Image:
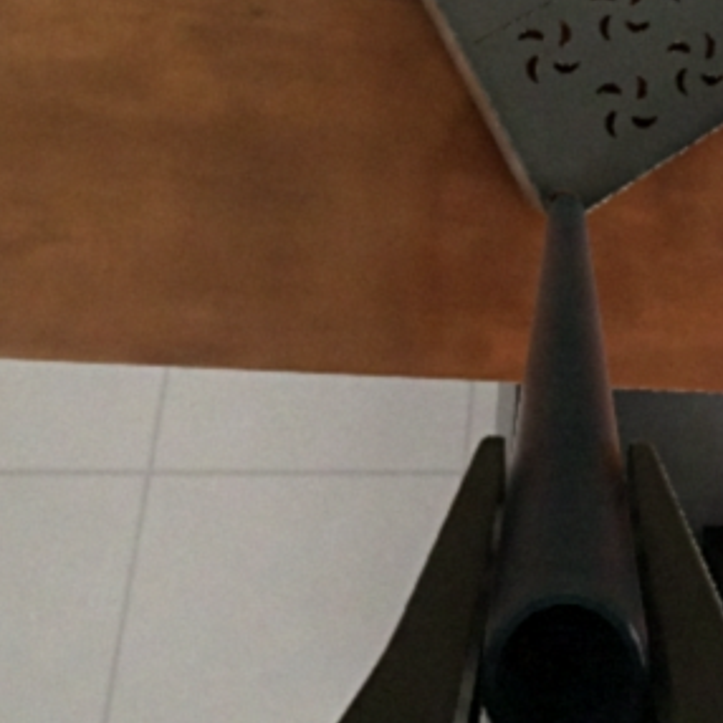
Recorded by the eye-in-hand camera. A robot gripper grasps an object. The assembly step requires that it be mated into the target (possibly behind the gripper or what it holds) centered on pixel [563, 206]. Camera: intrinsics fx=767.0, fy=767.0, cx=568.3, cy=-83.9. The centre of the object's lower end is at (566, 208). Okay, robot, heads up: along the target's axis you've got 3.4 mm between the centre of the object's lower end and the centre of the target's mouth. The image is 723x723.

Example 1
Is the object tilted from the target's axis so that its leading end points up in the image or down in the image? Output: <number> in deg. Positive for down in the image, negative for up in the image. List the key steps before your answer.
Leading end at (566, 208)
50 mm back along its center line: (566, 229)
If it were straight, that would be at (588, 226)
The difference has a component of 3.4 px down in the image
At about 2.82 px/mm, that's 3.4 / 2.82 = 1.2 mm
Its rear end leans asin(1.2 / 50) = 1° that way, so its leading end points up in the image
=> -1
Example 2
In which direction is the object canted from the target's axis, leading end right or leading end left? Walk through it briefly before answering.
Leading end at (566, 208)
50 mm back along its center line: (566, 229)
If it were straight, that would be at (588, 226)
The difference has a component of 21.4 px left
At about 2.6 px/mm, that's 21.4 / 2.6 = 8.2 mm
Its rear end leans asin(8.2 / 50) = 9° that way, so its leading end points right
=> right
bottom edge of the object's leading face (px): (566, 224)
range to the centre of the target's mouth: 36.6 cm
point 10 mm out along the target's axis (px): (566, 209)
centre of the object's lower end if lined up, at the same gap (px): (564, 207)
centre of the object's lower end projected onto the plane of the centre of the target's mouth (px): (565, 207)
